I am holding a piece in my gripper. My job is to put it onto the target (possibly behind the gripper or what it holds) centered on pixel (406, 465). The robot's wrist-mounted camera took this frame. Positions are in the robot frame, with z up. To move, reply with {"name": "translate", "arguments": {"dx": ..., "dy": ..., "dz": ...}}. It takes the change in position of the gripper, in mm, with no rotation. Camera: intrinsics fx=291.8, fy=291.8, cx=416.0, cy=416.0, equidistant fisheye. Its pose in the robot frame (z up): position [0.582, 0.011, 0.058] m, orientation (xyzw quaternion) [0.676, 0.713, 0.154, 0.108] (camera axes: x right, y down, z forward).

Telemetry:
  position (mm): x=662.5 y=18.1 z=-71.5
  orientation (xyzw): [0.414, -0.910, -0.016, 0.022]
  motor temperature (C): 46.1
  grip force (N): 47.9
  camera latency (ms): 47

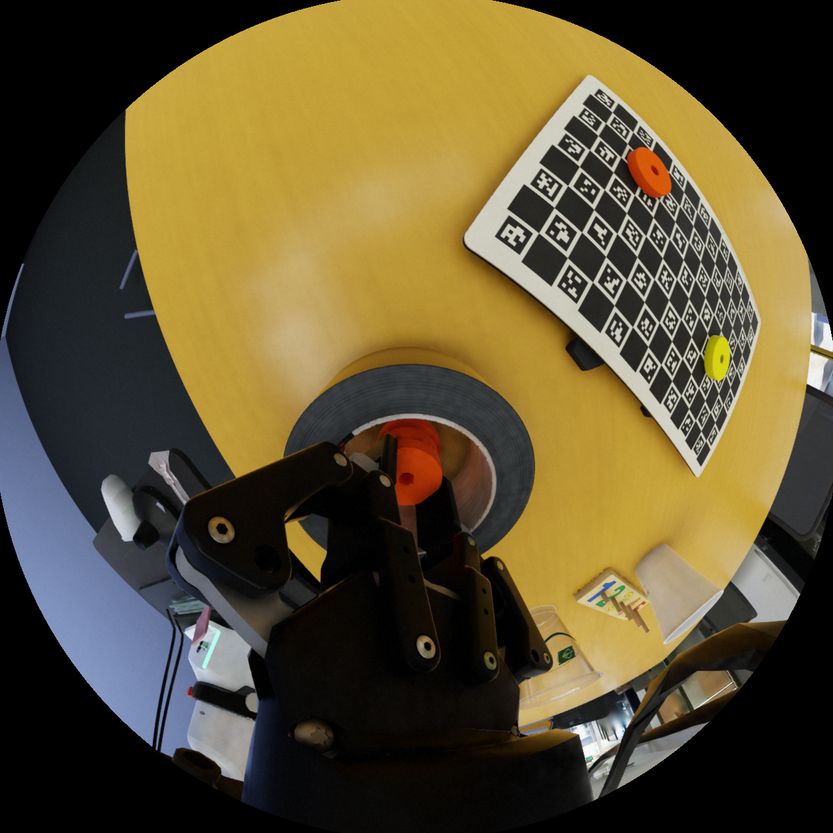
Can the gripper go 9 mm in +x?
{"name": "translate", "arguments": {"dx": 9.0, "dy": 0.0, "dz": 0.0}}
